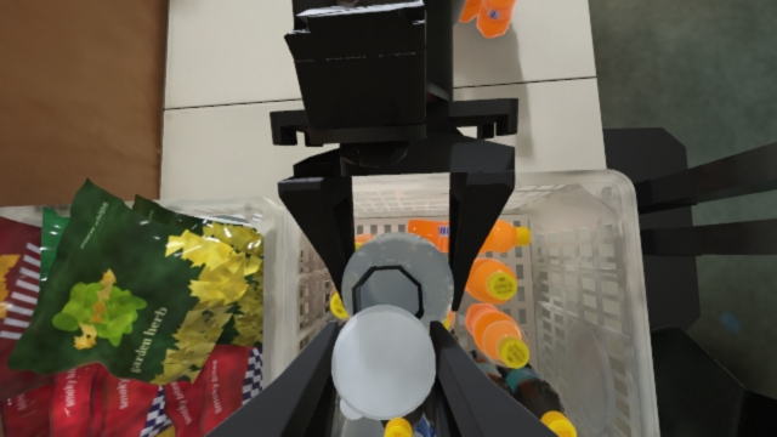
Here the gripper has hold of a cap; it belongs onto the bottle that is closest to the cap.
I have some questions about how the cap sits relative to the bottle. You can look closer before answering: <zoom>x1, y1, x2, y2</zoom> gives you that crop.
<zoom>250, 157, 530, 437</zoom>
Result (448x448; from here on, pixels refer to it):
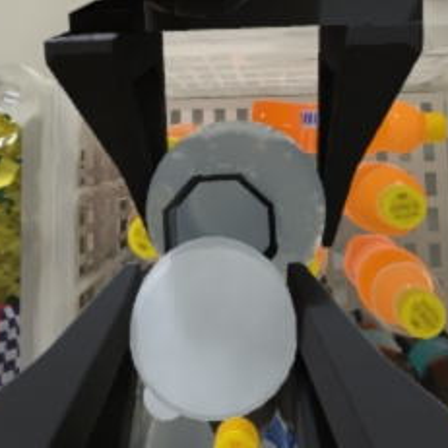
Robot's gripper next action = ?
Swing the cap's back end 5° to the left, pivoting on its leading end. Shift the cap 15 mm toward the top of the picture. Then push it straight on.
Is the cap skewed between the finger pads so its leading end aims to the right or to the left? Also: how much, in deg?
0°
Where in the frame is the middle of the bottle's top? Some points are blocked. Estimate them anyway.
x=218, y=231
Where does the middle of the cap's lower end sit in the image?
x=213, y=313
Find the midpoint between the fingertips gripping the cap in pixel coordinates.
x=213, y=286
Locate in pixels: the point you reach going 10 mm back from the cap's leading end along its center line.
x=213, y=331
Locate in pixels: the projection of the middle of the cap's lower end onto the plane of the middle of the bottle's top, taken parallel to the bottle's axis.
x=215, y=307
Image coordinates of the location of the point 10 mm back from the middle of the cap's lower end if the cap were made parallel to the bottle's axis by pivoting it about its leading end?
x=208, y=330
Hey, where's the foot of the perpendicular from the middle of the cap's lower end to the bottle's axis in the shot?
x=216, y=234
